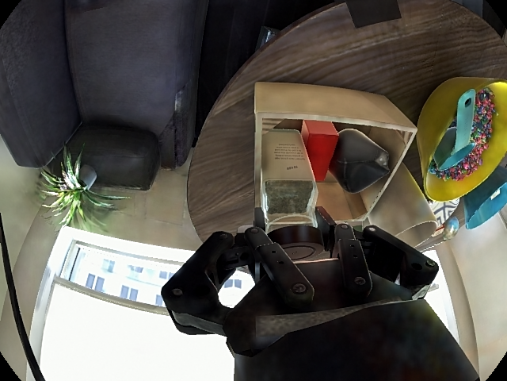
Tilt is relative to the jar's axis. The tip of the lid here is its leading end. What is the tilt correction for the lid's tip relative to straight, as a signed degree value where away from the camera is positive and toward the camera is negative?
+4°

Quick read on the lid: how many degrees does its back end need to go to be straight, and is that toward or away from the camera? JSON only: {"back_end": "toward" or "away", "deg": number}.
{"back_end": "toward", "deg": 4}

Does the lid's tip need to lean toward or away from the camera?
It needs to lean away from the camera.

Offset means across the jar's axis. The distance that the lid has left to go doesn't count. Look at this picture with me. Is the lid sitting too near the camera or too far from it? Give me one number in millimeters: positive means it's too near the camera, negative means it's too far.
-9 mm

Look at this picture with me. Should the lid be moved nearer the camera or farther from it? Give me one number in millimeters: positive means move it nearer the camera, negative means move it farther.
+9 mm

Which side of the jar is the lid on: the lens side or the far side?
the far side
